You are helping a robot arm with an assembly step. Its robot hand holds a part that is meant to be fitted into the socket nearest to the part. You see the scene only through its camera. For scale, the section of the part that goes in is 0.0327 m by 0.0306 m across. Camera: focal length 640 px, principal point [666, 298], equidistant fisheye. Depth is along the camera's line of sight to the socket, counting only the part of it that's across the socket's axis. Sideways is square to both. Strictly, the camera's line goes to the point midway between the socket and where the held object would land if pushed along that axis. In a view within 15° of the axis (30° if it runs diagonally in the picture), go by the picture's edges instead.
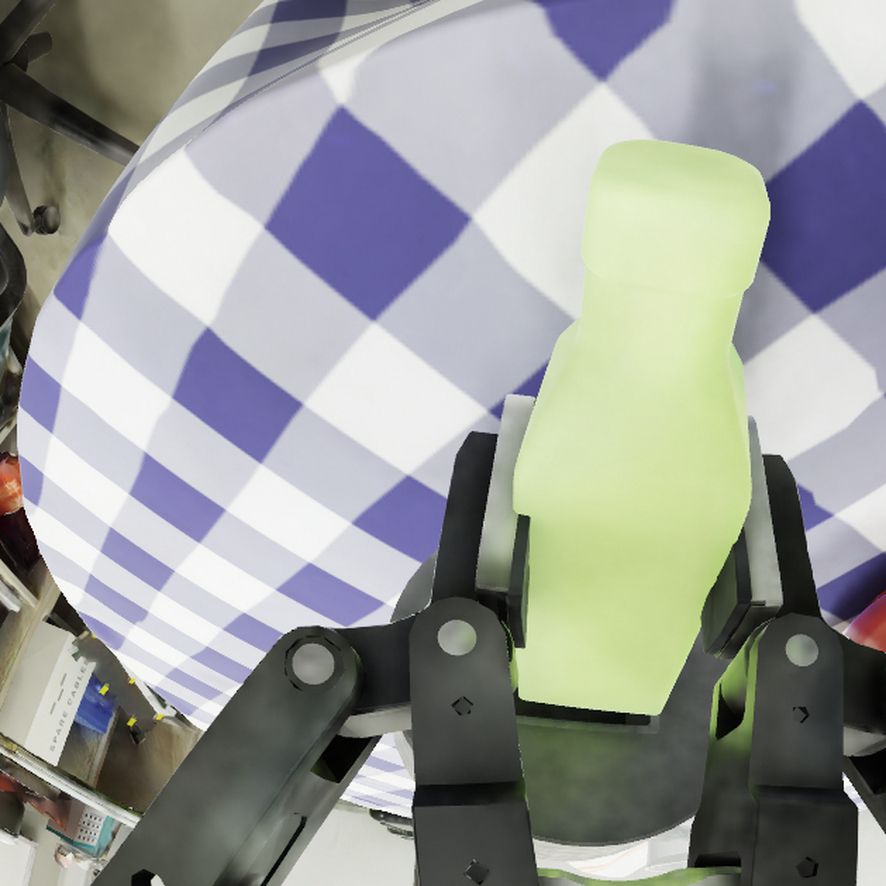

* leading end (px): [594, 656]
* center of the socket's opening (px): [580, 662]
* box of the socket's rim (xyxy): [505, 596, 652, 727]
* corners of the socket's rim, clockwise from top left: [515, 596], [645, 614], [652, 727], [505, 713]
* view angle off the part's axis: 25.9°
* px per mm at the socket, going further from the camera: 3.4
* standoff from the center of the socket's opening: 6 mm
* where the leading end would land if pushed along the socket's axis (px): [588, 665]

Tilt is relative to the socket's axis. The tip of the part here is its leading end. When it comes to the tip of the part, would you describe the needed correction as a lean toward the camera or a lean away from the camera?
Toward

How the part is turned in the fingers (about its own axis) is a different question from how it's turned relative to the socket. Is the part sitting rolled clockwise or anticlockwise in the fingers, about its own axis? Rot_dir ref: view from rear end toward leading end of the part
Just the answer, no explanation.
clockwise

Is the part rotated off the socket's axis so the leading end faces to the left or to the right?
right

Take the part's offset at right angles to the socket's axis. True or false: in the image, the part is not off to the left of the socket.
True

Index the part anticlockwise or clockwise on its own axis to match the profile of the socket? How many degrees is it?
anticlockwise, 5.7°

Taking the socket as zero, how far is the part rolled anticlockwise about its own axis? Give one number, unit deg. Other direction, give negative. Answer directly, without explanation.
-5.7
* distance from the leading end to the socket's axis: 2 mm
